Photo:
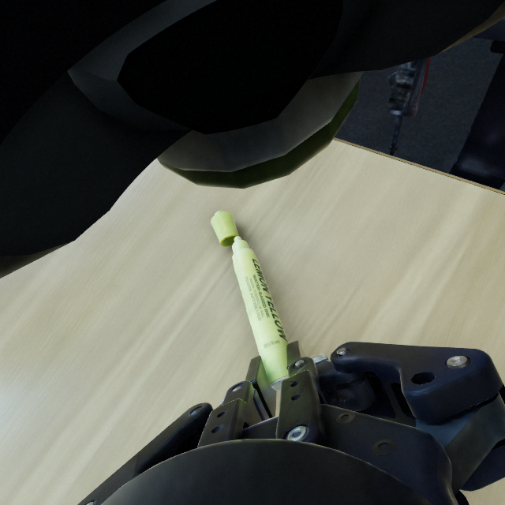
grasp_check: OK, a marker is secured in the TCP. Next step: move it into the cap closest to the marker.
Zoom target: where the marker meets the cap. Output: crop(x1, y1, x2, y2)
crop(190, 190, 290, 290)
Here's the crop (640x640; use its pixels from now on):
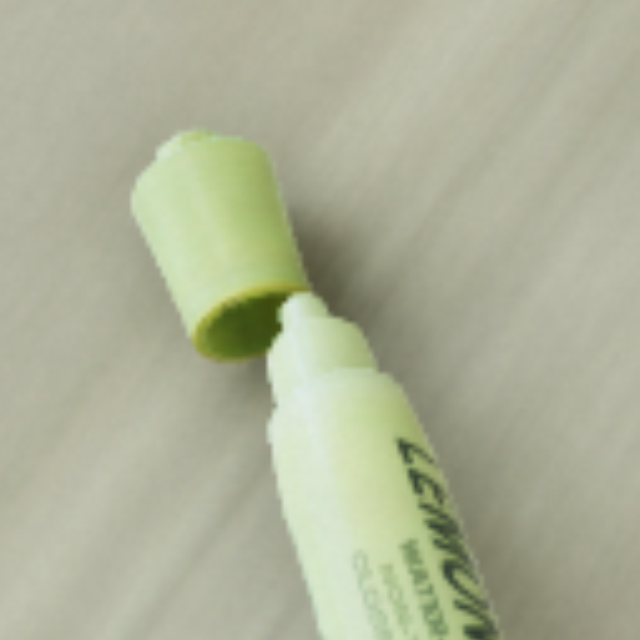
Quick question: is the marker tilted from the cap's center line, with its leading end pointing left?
no
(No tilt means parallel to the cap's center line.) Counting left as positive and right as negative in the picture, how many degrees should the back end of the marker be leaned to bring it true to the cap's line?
-2.3°
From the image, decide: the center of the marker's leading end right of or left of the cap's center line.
right
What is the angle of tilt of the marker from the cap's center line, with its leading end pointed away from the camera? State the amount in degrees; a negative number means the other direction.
11.0
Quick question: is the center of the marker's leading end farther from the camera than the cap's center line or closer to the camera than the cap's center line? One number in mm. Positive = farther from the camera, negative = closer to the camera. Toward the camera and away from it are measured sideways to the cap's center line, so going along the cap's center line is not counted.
-5.0
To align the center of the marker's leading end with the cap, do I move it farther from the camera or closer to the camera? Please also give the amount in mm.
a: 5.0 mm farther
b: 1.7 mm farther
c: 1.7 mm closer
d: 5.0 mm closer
a
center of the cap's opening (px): [254, 325]
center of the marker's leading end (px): [297, 296]
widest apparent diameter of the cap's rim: 105 px
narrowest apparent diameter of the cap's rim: 54 px
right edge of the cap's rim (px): [304, 306]
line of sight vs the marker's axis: 47.9°
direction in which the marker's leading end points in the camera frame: [-0.27, -0.74, 0.62]
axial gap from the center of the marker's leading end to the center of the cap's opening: 1.4 mm
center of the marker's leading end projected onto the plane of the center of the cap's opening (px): [293, 287]
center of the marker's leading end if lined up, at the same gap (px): [258, 334]
